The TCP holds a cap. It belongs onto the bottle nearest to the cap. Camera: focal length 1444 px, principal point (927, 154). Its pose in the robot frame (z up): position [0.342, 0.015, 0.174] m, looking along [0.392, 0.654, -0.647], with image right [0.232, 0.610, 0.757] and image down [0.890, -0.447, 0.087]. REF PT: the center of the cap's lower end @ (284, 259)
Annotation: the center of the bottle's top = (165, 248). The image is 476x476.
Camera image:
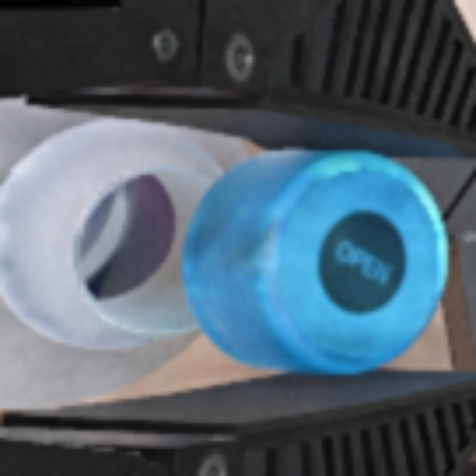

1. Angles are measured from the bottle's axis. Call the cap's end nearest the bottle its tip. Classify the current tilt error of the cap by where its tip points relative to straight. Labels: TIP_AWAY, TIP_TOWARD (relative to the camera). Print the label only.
TIP_TOWARD

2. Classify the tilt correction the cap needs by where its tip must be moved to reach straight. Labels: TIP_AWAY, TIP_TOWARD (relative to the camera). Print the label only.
TIP_AWAY
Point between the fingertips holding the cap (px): (417, 263)
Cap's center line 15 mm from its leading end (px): (353, 262)
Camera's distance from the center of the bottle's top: 22.5 cm
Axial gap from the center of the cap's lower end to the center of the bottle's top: 7.6 mm
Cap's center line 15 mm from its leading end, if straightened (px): (337, 274)
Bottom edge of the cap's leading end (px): (253, 367)
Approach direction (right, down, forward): [-0.76, -0.09, 0.65]
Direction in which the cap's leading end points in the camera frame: [-0.86, 0.01, 0.52]
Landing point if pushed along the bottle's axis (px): (260, 252)

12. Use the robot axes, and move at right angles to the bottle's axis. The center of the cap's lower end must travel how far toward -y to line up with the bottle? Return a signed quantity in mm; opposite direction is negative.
+11.2

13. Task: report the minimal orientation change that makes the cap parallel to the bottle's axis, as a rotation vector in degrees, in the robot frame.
[11, 1, 0]

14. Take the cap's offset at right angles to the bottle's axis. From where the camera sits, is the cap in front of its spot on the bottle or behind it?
behind

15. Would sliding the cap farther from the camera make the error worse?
Yes

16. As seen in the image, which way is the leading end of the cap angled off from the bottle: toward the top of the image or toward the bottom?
bottom

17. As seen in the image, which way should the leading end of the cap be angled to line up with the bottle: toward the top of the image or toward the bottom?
top

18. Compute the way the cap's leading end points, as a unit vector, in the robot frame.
[0.02, -0.19, -0.98]
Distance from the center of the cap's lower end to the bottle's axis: 13.2 mm
